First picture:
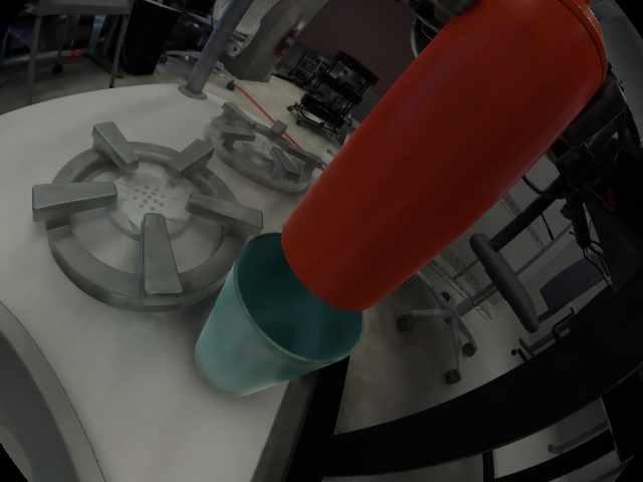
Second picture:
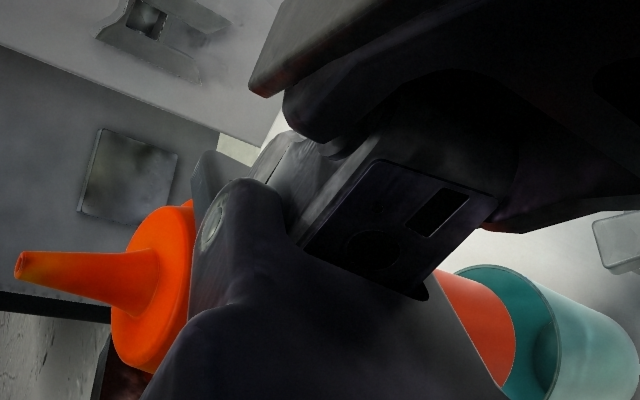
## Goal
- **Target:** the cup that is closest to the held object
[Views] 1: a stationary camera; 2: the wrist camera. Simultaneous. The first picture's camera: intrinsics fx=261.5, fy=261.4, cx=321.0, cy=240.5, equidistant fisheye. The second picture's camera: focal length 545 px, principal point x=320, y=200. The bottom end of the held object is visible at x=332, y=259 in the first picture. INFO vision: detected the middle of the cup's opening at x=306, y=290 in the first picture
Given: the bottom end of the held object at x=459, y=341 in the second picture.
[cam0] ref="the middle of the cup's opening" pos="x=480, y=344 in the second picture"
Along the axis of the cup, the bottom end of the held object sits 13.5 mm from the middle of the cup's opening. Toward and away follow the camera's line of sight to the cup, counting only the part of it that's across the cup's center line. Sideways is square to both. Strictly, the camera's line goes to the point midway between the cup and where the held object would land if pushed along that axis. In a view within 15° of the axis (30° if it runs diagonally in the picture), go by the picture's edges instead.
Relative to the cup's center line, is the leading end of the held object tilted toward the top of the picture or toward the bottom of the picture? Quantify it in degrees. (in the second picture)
1° down
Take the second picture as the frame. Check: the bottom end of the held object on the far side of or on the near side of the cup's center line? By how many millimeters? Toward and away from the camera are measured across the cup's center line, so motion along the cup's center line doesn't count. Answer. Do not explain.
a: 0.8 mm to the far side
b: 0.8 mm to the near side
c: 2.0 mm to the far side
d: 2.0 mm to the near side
d
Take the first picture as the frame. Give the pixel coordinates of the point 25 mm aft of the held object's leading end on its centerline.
x=394, y=197
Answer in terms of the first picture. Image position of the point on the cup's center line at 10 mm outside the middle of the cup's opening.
x=325, y=272
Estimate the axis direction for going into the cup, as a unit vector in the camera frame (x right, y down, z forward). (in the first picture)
[-0.58, 0.63, 0.52]
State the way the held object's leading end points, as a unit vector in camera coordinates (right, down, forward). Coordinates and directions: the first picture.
[-0.57, 0.63, 0.52]
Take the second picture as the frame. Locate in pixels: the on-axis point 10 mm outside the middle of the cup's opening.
x=460, y=340
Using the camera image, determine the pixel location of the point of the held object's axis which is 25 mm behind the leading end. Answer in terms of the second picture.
x=399, y=330
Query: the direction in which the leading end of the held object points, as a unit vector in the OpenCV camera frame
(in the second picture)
[0.74, 0.27, 0.62]
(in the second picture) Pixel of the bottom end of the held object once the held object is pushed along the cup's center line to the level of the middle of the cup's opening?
x=486, y=346
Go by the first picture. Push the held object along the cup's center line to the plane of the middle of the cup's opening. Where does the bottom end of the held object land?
x=306, y=285
